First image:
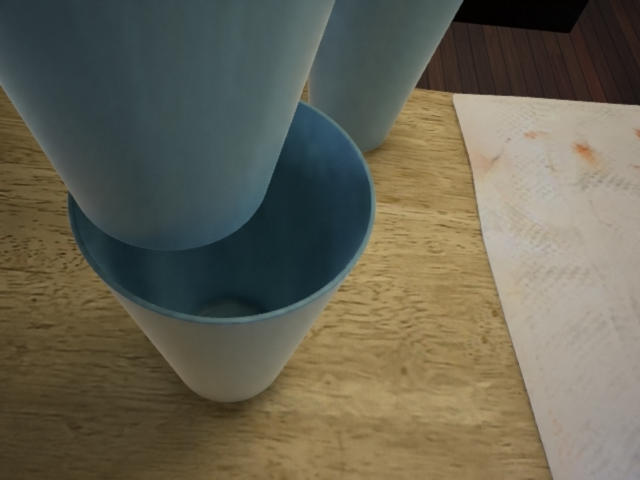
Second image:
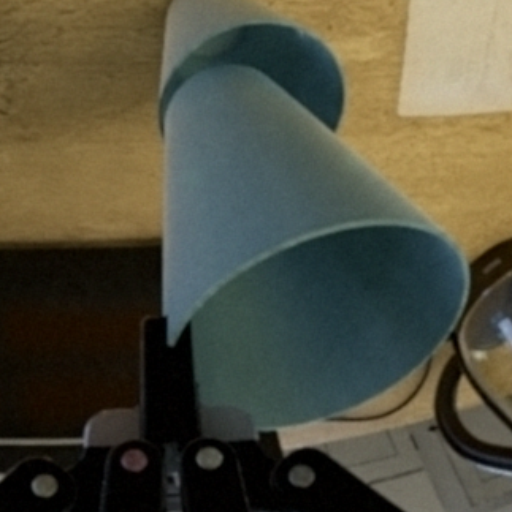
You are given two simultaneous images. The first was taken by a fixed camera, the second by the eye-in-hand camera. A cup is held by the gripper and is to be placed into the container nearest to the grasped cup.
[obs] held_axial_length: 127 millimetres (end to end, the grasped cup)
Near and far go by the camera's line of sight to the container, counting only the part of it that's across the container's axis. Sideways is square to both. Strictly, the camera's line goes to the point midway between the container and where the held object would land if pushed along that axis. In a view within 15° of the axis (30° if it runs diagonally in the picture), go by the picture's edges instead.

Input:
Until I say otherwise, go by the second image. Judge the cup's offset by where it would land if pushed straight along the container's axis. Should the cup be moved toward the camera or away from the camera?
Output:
away from the camera
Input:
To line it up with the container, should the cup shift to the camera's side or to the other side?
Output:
the other side
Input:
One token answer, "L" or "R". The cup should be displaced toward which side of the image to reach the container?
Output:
R
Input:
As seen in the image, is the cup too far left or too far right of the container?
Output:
Too far left
